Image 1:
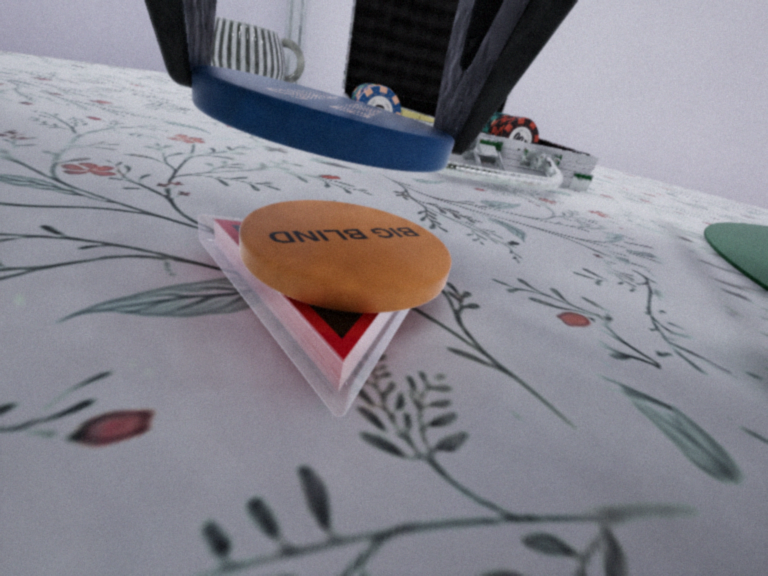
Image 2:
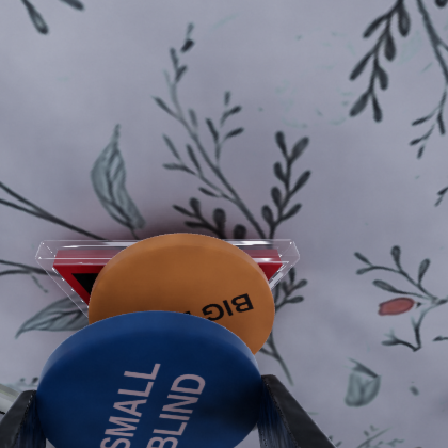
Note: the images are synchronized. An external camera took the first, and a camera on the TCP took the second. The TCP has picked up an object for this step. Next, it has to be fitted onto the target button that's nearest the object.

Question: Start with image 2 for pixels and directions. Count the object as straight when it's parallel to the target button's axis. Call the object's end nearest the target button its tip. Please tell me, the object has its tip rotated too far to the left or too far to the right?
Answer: Too far to the left.
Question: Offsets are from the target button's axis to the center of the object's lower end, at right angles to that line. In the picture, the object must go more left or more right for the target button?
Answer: More right
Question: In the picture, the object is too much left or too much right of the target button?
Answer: Too much left
